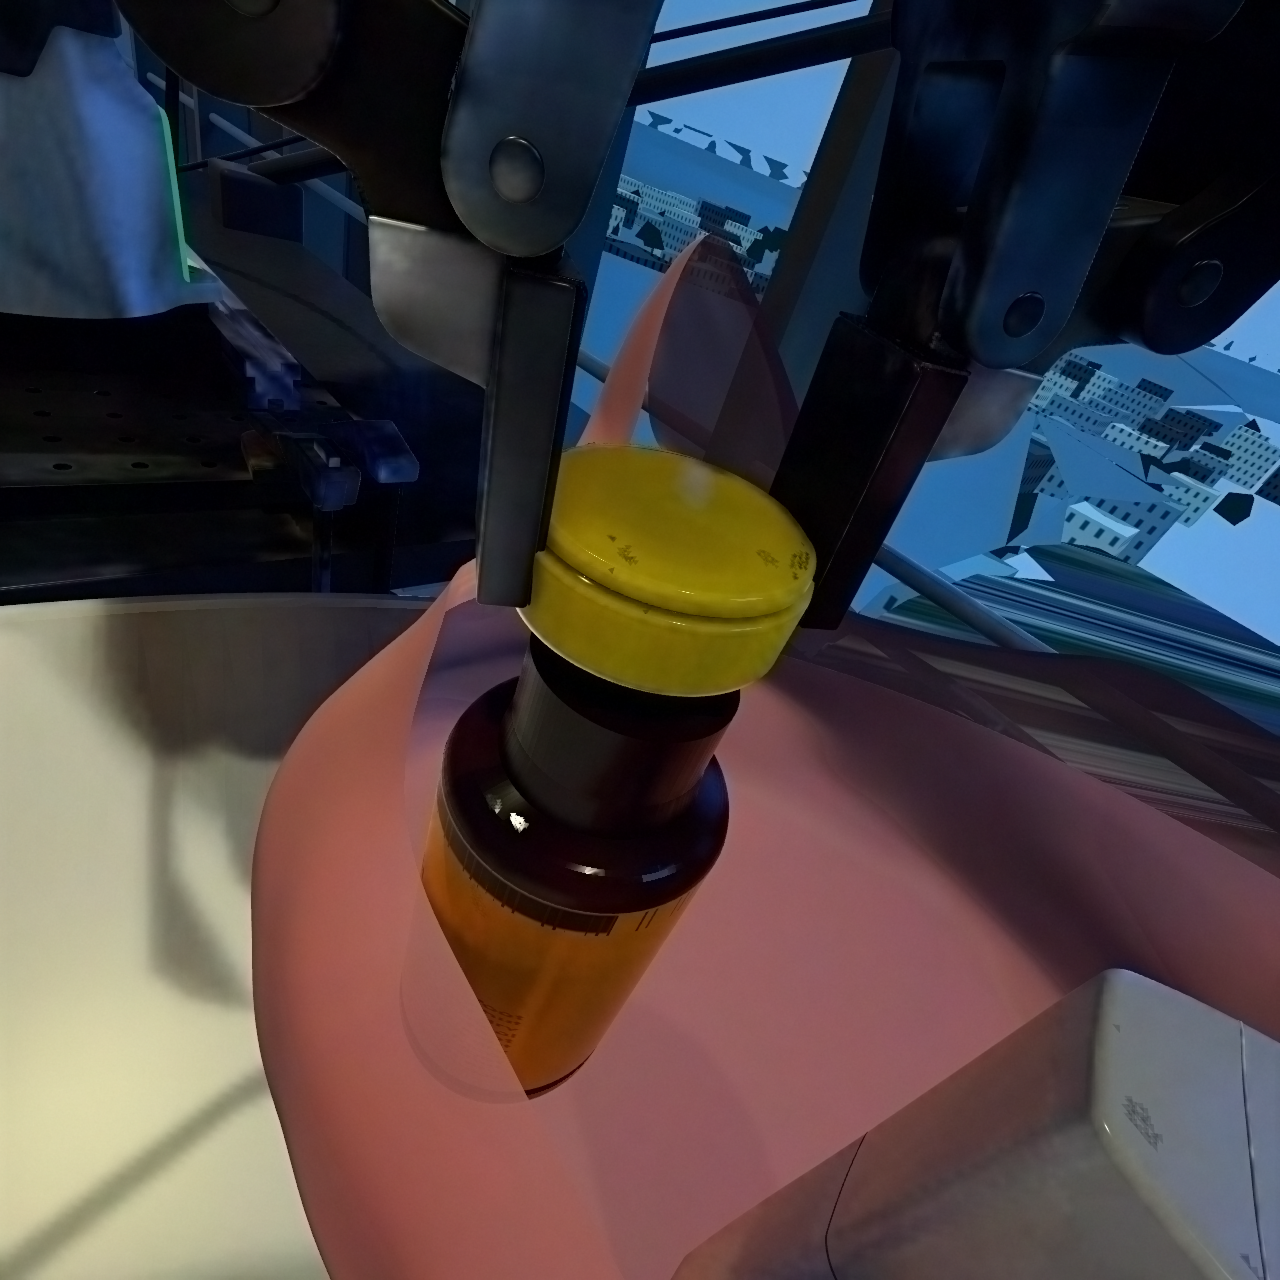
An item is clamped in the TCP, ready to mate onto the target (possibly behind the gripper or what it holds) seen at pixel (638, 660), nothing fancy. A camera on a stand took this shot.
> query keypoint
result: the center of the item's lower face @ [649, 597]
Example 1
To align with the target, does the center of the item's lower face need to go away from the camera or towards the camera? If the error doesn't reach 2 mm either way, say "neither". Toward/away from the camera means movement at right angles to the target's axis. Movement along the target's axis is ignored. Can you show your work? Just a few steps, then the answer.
Lower end at [649, 597], target at [638, 660]
Gap along the axis ≈ 7.6 mm
Pushed straight on, it lands at [633, 637]
Its miss has a component of 19.0 px away from the camera
Scale that way ≈ 3.97 px/mm
Offset = 19.0 / 3.97 = 4.8 mm
So: towards
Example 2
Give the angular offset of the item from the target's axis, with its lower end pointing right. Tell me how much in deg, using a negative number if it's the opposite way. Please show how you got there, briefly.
Lower end at [649, 597]
10 mm back along its center line: [668, 538]
If it were straight, that would be at [671, 538]
The difference has a component of 3.3 px left
At about 7.39 px/mm, that's 3.3 / 7.39 = 0.4 mm
Its rear end leans asin(0.4 / 10) = 2° that way, so its lower end points right
So: 2
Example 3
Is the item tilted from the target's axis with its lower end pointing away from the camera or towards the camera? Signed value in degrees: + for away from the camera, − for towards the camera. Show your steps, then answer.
If it were straight, the item would be seen about 59° from end-on
It's seen about 57° from end-on
Its rear end leans 59 - 57 = 2° towards the camera, so its lower end points away from the camera
So: 2
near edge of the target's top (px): [611, 732]
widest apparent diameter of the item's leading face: 281 px
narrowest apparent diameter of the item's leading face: 157 px
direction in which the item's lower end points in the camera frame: [-0.25, 0.76, 0.60]
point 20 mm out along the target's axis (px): [685, 543]
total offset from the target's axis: 5.1 mm
